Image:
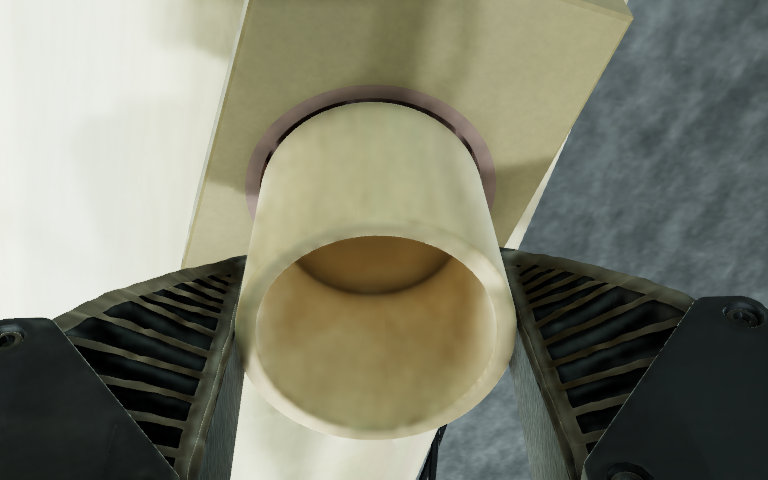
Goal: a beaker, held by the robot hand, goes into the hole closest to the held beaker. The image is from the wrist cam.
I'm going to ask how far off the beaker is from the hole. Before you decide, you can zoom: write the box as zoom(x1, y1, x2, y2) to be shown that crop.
zoom(120, 0, 560, 440)
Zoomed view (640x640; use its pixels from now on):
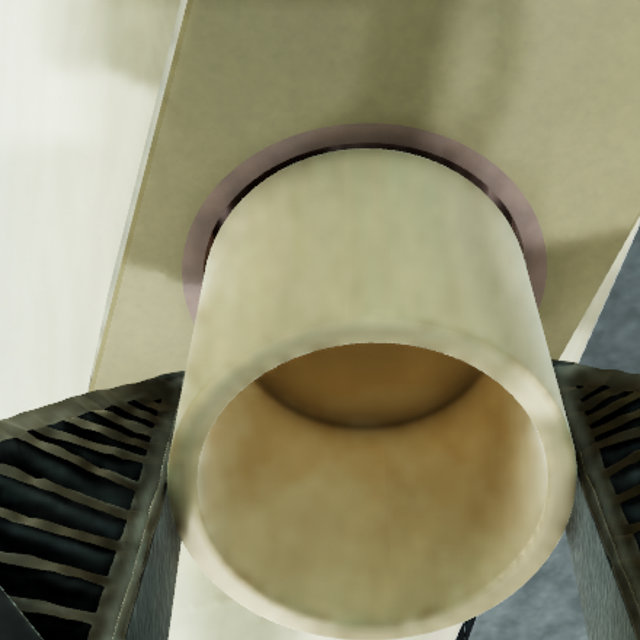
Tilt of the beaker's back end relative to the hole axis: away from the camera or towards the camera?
towards
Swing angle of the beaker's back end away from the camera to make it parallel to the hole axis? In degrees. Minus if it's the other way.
8.6
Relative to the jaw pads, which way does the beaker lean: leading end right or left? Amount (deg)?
0.1 deg right
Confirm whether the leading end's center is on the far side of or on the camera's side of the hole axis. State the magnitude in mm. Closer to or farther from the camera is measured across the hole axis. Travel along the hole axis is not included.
0.7 mm to the camera's side
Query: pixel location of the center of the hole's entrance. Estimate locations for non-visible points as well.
[365, 282]
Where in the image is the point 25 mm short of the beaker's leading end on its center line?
[368, 372]
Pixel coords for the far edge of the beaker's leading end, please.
[372, 427]
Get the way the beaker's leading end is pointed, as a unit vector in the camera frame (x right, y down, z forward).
[-0.03, -0.53, 0.85]
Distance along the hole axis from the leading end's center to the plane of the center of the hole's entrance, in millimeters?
5.1 mm
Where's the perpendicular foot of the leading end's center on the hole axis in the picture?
[366, 299]
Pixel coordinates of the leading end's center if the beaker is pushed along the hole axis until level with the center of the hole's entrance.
[365, 279]
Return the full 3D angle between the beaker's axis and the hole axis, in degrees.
8.6
